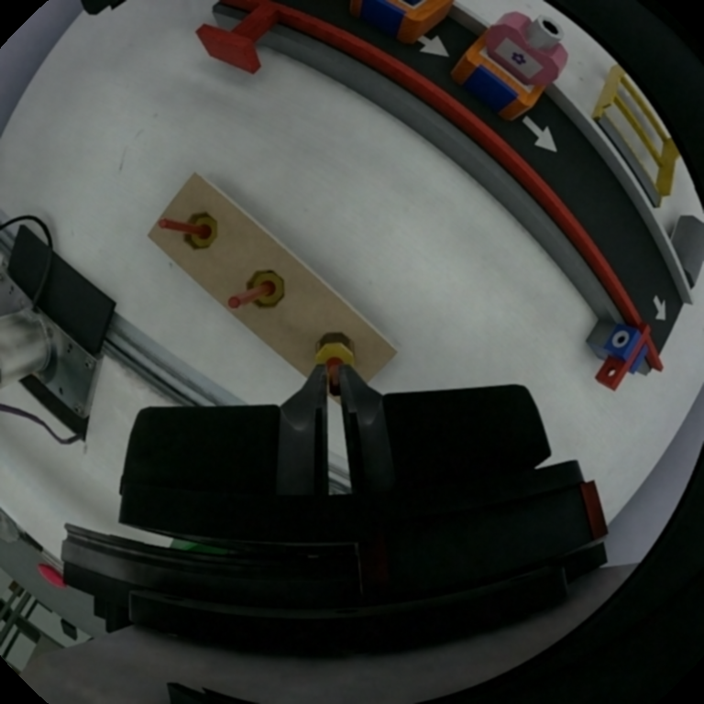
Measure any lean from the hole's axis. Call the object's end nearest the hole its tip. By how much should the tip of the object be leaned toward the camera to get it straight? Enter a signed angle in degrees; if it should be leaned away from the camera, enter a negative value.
4°
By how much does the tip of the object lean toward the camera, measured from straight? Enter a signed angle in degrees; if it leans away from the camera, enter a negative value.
-4°
